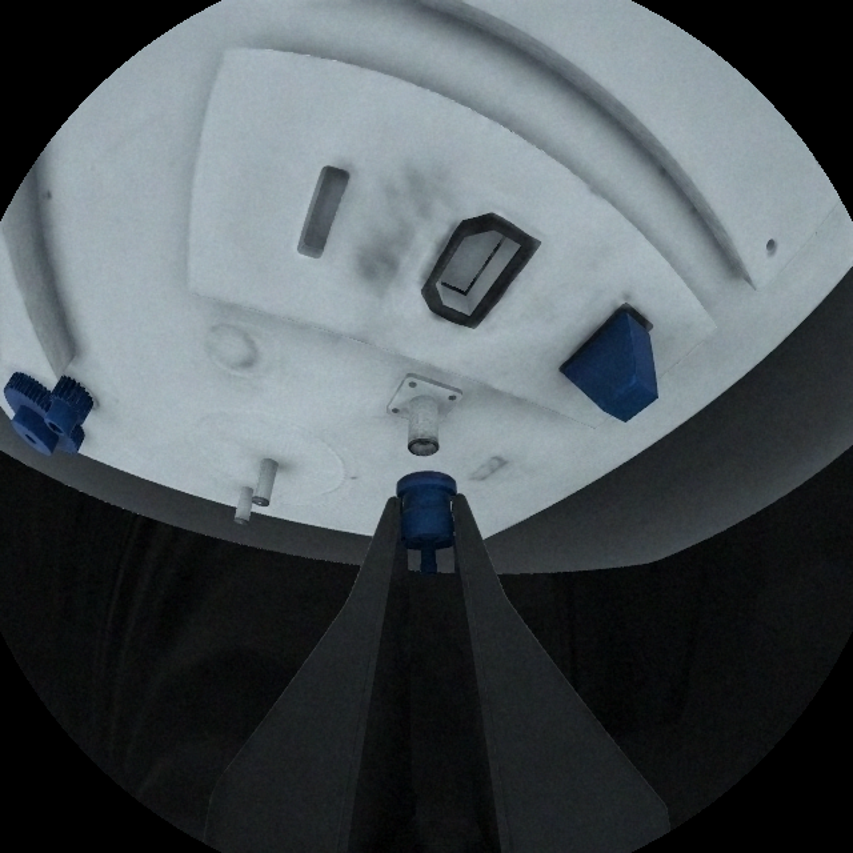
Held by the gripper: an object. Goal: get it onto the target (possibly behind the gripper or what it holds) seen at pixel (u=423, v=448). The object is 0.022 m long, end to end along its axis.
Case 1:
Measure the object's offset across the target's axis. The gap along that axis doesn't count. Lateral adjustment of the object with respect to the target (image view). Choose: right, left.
Left
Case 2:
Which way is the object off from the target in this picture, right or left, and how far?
Right, 0.7 mm
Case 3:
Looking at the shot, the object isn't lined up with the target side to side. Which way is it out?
Right
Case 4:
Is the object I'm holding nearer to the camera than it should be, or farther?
It's nearer than it should be.
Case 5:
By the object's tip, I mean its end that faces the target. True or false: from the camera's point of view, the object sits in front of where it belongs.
True
